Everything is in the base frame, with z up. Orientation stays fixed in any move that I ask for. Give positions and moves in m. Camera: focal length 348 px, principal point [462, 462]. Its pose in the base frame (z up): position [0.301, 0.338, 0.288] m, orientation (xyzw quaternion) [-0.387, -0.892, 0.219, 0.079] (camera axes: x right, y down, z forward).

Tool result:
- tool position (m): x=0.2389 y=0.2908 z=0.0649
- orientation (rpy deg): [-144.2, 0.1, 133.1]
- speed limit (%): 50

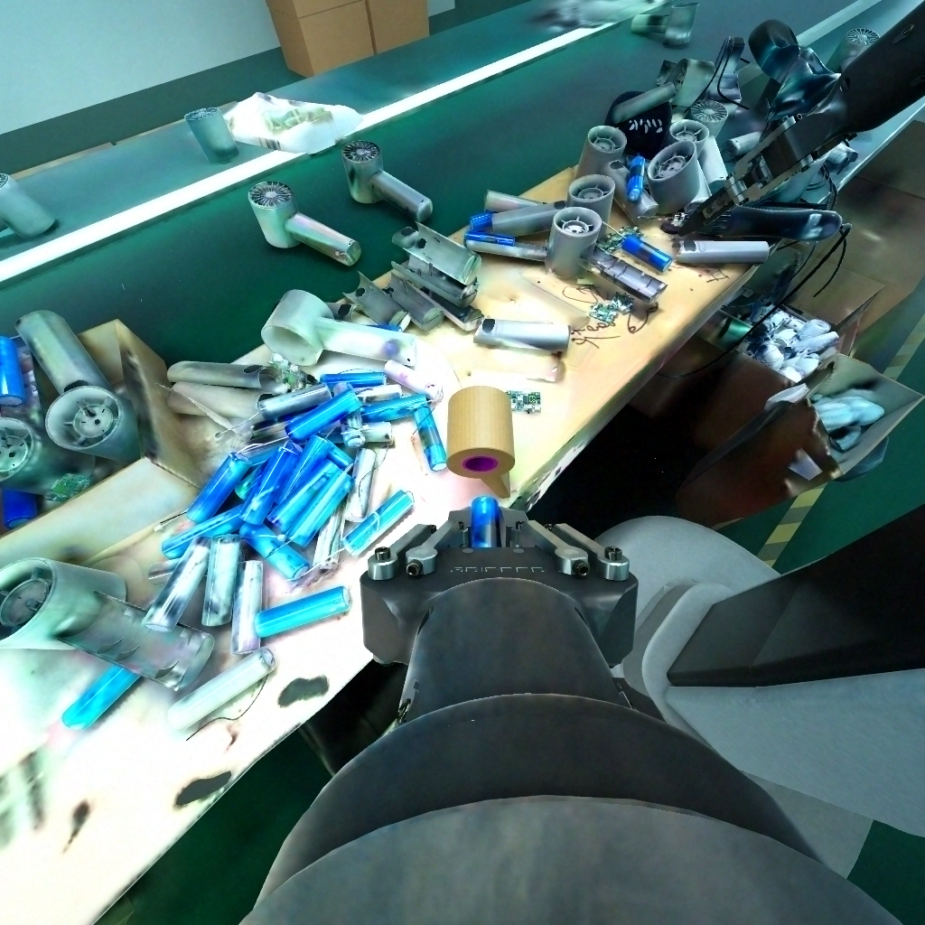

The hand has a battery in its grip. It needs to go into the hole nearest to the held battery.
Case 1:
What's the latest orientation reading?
[-144.2, 0.1, 133.1]
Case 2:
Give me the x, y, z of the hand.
x=0.2389 y=0.2908 z=0.0649
